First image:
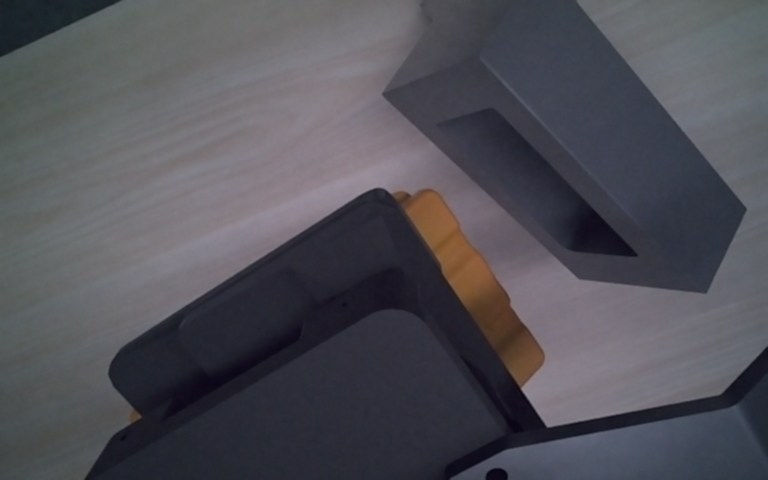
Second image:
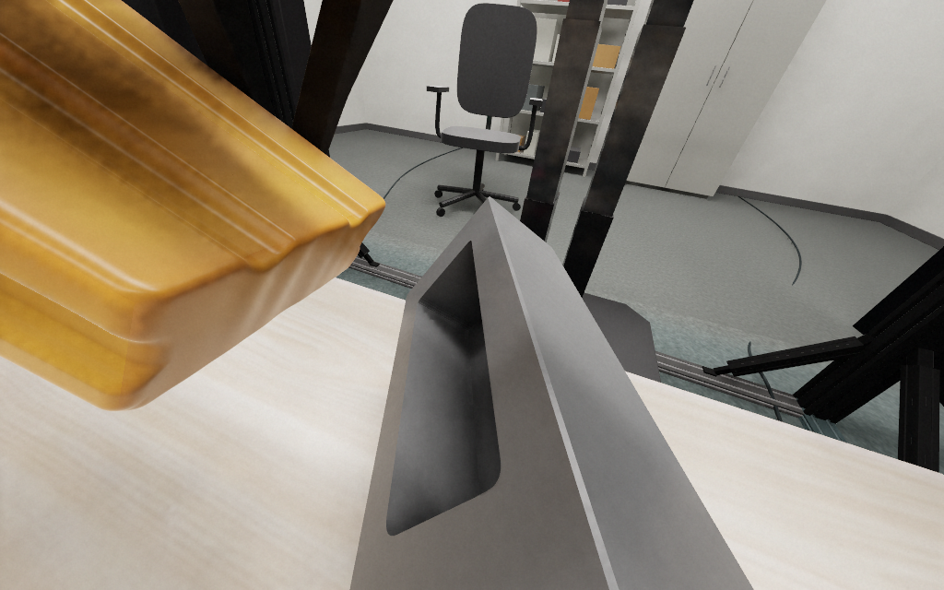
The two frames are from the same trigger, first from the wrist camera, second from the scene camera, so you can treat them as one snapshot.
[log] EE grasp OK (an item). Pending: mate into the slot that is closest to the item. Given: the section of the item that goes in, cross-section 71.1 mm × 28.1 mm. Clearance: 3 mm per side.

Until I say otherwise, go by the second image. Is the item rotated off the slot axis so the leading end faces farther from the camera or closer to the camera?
closer
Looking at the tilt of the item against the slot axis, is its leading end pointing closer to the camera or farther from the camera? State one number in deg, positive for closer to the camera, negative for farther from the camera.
+14
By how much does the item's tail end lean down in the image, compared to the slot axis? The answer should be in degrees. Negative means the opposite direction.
-8
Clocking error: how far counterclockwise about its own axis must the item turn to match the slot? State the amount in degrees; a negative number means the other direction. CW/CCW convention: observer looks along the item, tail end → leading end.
-1
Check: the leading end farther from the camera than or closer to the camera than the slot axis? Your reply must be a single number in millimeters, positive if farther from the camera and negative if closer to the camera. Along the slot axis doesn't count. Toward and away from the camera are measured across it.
+4.1
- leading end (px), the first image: (473, 271)
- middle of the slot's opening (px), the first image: (536, 190)
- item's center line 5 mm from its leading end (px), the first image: (462, 281)
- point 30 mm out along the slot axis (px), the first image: (493, 262)
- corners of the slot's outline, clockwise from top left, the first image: (432, 123), (493, 106), (641, 257), (569, 253)
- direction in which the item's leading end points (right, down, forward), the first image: [0.73, -0.62, 0.29]
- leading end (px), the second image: (306, 277)
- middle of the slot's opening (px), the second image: (439, 348)
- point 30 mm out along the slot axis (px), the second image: (331, 294)
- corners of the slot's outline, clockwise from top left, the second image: (471, 238), (503, 481), (381, 549), (417, 301)
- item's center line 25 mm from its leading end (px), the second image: (205, 208)
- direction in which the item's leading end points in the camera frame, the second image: [0.80, 0.58, 0.16]
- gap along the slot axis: 36.3 mm
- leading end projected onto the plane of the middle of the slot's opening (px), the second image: (436, 342)
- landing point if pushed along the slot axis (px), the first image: (526, 183)
